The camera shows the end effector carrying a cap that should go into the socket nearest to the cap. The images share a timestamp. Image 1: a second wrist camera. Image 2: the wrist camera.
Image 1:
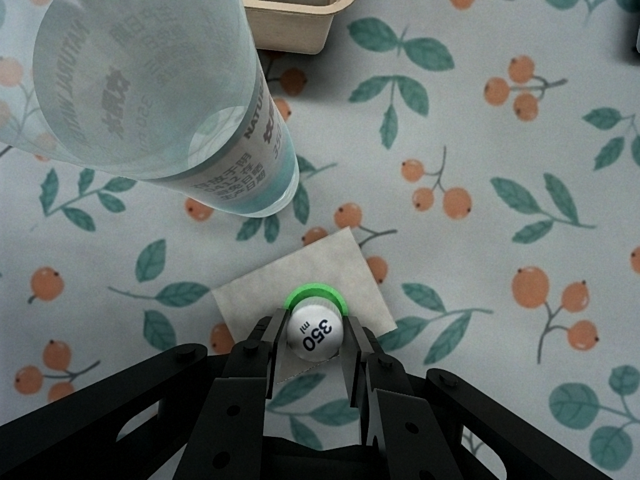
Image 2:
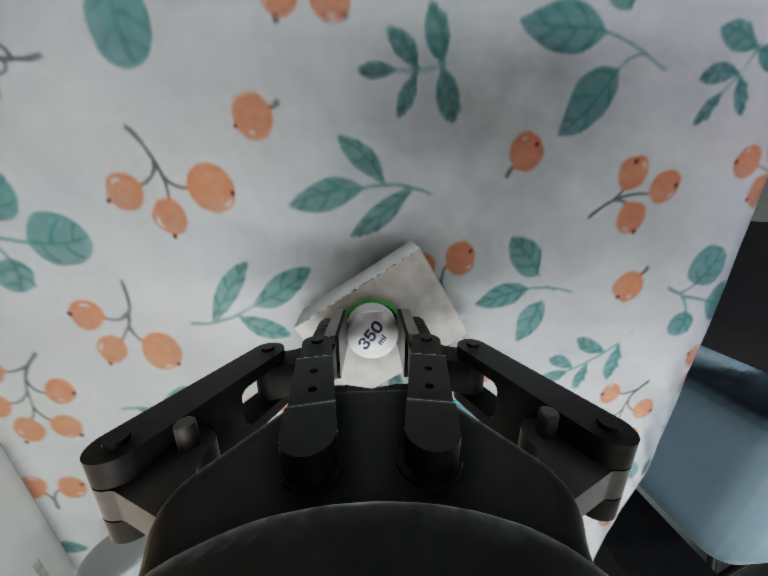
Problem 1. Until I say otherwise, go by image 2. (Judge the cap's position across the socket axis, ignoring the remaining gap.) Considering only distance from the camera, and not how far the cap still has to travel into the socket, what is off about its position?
It is too close to the camera
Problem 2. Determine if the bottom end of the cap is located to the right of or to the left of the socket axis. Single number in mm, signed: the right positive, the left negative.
-1
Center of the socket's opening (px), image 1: [315, 316]
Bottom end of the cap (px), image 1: [316, 322]
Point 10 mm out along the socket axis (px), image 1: [314, 322]
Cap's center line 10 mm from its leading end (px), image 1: [315, 330]
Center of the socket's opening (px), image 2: [372, 327]
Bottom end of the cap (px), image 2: [371, 325]
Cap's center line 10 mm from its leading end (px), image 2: [372, 332]
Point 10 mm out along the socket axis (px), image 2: [373, 334]
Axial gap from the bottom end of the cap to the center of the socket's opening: 2 mm
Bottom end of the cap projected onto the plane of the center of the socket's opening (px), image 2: [371, 323]
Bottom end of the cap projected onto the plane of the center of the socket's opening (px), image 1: [316, 320]
